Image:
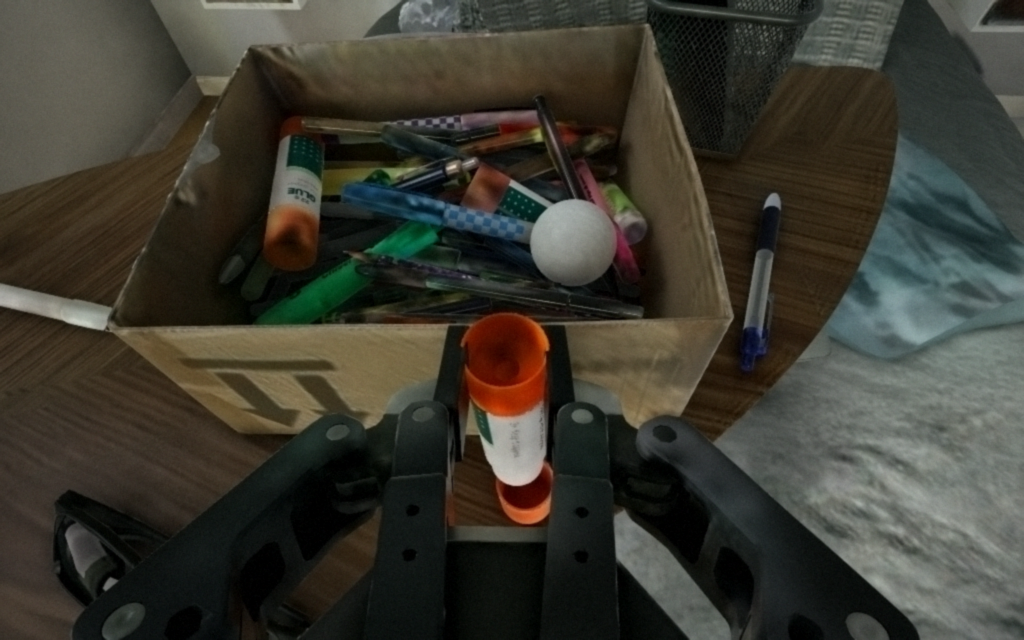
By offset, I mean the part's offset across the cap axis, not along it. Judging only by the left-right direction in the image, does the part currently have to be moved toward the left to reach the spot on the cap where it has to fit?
No

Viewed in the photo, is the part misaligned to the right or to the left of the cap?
Left

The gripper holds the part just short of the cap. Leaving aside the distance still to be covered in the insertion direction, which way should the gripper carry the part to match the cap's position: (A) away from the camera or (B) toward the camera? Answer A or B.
B
